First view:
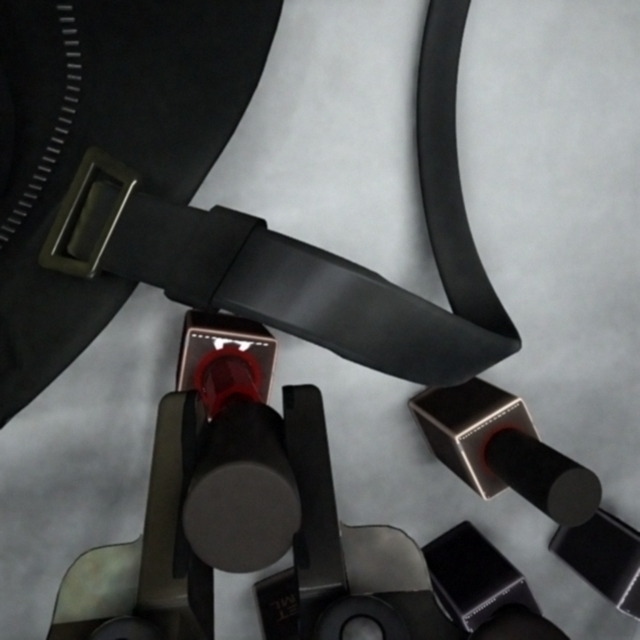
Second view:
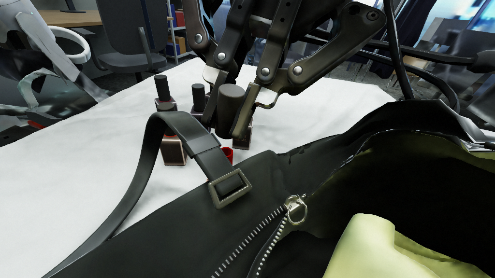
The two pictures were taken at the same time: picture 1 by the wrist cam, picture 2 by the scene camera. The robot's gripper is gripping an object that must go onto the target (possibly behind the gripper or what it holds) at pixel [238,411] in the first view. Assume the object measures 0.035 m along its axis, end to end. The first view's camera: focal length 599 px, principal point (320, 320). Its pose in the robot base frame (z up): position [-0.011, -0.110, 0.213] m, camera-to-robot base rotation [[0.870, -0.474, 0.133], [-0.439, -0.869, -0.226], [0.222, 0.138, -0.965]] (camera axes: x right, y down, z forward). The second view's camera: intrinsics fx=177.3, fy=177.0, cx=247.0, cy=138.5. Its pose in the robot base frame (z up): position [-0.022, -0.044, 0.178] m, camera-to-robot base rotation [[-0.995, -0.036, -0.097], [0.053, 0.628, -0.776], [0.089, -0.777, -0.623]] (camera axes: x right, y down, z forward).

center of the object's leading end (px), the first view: (247, 441)
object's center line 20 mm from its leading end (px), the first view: (244, 479)
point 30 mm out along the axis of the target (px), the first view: (252, 458)
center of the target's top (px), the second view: (225, 151)
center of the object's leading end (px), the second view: (226, 131)
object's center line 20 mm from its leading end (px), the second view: (229, 109)
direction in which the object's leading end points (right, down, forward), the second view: [-0.19, 0.72, 0.67]
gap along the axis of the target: 21 mm
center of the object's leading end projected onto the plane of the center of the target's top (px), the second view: (225, 152)
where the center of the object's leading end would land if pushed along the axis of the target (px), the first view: (238, 411)
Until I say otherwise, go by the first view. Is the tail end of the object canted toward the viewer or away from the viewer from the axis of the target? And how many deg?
3° toward
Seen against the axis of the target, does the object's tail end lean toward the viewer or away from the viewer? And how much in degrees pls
3° toward
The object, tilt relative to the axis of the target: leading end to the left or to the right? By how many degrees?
7° right
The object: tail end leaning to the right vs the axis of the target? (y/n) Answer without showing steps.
no
